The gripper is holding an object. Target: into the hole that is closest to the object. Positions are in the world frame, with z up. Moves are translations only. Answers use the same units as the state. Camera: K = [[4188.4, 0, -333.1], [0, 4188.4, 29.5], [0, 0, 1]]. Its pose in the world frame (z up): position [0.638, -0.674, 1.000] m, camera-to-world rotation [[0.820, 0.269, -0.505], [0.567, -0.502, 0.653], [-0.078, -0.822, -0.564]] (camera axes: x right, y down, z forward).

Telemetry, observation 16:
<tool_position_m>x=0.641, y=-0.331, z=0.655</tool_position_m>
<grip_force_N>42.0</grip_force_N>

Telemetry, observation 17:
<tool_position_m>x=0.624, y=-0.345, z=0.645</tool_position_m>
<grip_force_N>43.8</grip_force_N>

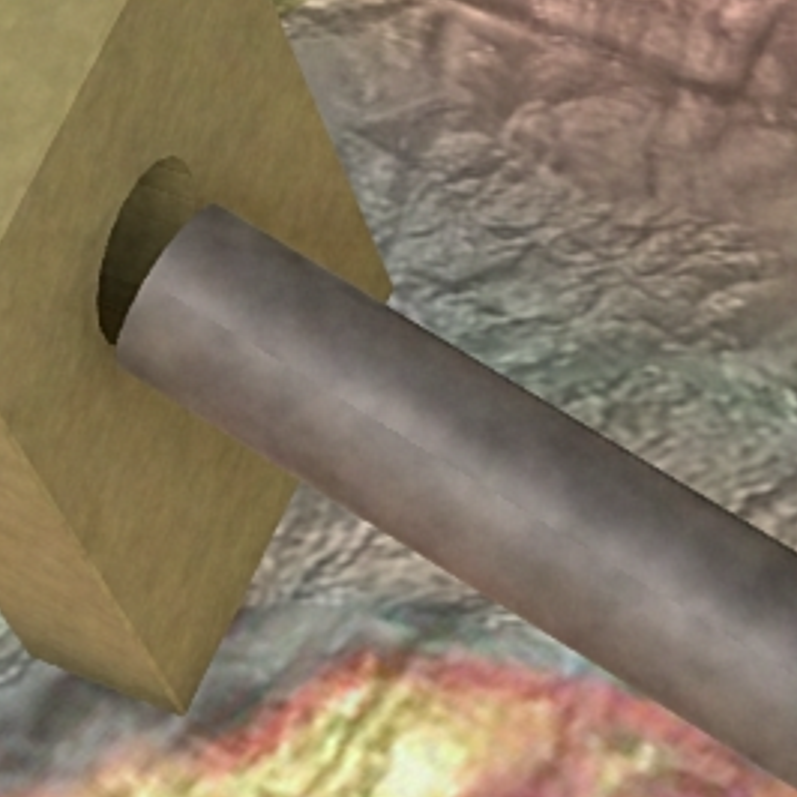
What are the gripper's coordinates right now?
x=0.624, y=-0.345, z=0.645
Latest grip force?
43.8 N
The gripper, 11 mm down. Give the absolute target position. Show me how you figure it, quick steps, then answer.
Now at x=0.624, y=-0.345, z=0.645
Move by x=0.000, y=0.000, z=-0.011
x: 0.624 + 0.000 = 0.624
y: -0.345 + 0.000 = -0.345
z: 0.645 - 0.011 = 0.634
Answer: x=0.624, y=-0.345, z=0.634
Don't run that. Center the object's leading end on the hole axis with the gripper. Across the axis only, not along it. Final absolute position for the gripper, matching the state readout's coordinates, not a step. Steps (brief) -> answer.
Now at x=0.624, y=-0.345, z=0.645
Move by x=0.000, y=0.005, z=-0.001
x: 0.624 + 0.000 = 0.624
y: -0.345 + 0.005 = -0.340
z: 0.645 - 0.001 = 0.644
Answer: x=0.624, y=-0.340, z=0.644
